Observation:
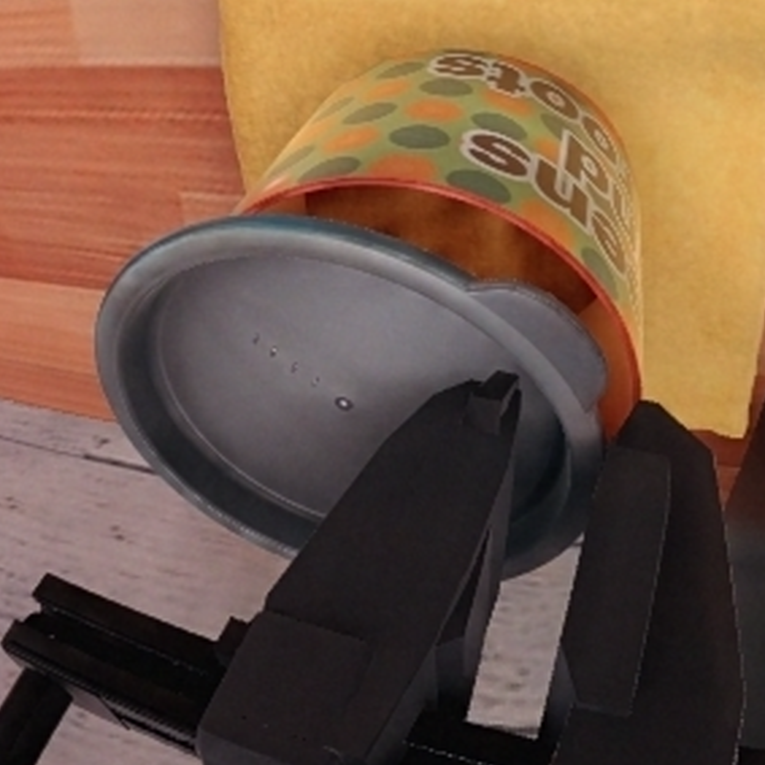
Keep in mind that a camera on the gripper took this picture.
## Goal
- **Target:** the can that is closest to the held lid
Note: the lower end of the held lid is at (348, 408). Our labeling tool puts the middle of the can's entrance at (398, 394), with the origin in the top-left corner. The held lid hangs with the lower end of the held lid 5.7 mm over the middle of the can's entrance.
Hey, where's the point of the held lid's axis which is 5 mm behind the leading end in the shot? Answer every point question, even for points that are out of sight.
(336, 438)
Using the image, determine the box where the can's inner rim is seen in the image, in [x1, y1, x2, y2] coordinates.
[185, 184, 632, 541]
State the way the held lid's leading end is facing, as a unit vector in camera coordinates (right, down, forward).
[0.23, -0.67, 0.71]
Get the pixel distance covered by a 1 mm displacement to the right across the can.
7.6
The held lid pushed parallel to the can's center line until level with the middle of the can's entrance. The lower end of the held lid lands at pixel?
(360, 380)
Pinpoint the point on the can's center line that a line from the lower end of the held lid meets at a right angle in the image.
(388, 423)
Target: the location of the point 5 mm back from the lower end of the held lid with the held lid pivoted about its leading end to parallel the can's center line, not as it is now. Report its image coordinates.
(337, 435)
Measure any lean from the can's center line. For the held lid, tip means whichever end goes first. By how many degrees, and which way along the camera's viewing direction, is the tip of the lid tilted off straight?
6.1° toward the camera
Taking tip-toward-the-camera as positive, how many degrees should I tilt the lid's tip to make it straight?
-6.1 degrees
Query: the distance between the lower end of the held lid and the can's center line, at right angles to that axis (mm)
5.4 mm
